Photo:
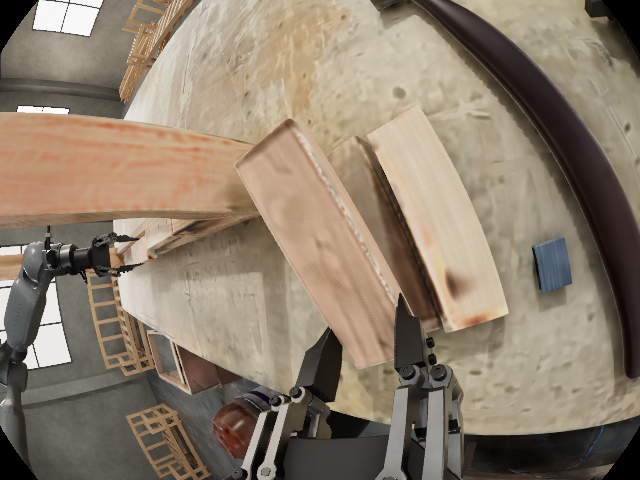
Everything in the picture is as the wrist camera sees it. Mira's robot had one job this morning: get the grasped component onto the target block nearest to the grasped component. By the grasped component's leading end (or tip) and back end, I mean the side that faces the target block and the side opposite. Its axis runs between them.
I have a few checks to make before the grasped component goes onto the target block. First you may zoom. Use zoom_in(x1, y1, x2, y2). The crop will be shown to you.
zoom_in(110, 40, 480, 410)
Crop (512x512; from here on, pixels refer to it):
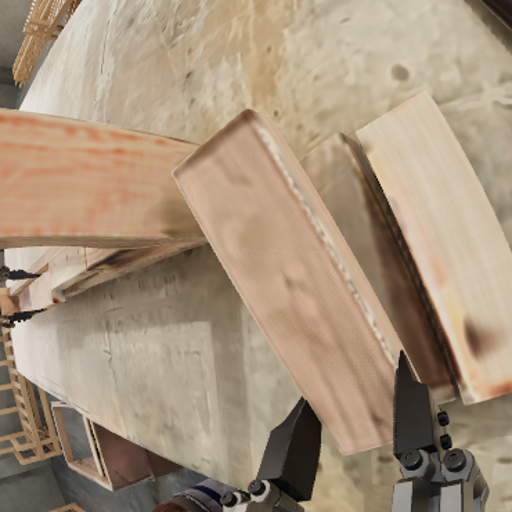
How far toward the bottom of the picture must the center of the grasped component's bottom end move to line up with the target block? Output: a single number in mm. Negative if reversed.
-2.3
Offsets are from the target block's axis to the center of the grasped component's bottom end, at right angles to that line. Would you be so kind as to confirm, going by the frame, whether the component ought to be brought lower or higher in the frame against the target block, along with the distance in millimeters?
Higher, 2.3 mm
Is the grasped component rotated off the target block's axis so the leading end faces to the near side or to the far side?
Far side
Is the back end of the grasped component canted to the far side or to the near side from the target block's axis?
Near side
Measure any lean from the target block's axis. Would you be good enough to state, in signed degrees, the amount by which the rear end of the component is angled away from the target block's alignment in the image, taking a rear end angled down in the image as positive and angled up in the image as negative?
+14°
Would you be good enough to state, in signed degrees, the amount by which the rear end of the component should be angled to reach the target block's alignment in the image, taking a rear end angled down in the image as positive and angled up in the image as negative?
-14°
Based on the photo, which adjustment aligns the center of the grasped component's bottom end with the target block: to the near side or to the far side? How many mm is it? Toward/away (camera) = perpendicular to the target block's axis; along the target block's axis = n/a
Near side, 7.0 mm
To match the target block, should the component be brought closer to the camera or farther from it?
Closer
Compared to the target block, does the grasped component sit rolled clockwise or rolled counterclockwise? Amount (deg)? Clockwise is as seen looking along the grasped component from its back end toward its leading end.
Counterclockwise, 1°
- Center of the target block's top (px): x=360, y=276
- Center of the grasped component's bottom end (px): x=315, y=286
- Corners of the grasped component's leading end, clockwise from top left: x=198, y=172, x=270, y=115, x=431, y=402, x=350, y=428
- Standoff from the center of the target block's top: 34.7 mm
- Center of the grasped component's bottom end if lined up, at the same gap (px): x=328, y=279
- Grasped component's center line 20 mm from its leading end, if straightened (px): x=290, y=290
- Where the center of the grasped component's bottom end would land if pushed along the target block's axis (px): x=349, y=281
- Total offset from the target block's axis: 7.4 mm
